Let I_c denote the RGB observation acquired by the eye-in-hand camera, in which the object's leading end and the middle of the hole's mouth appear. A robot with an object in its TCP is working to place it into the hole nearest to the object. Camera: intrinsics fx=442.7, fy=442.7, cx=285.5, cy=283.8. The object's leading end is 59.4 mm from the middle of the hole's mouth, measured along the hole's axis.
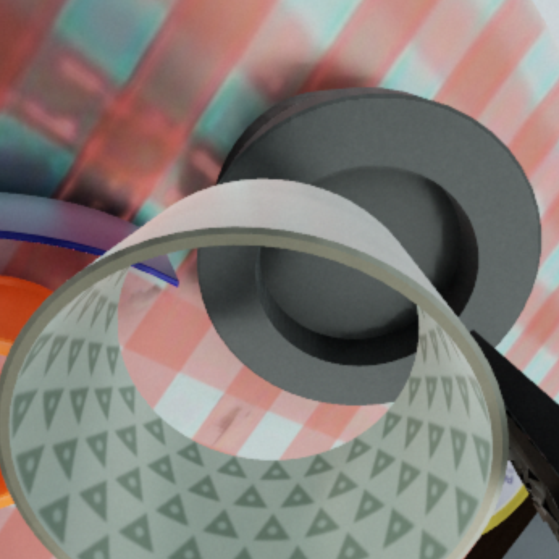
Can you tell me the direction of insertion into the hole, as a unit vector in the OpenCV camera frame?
[0.03, -0.45, 0.89]
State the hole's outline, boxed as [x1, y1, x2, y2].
[255, 165, 478, 366]
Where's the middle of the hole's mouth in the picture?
[365, 277]
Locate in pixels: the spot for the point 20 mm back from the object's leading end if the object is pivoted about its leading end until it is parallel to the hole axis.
[261, 395]
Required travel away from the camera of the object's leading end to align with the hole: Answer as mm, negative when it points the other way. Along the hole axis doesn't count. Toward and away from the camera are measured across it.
15.2
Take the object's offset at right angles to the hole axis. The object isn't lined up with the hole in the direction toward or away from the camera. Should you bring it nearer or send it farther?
Farther
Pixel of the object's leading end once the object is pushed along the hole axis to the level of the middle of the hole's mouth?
[277, 250]
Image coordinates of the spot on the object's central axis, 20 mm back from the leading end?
[260, 387]
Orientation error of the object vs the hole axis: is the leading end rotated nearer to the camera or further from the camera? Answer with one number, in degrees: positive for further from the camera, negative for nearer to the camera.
6
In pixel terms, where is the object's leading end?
[267, 341]
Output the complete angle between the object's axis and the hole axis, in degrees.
6
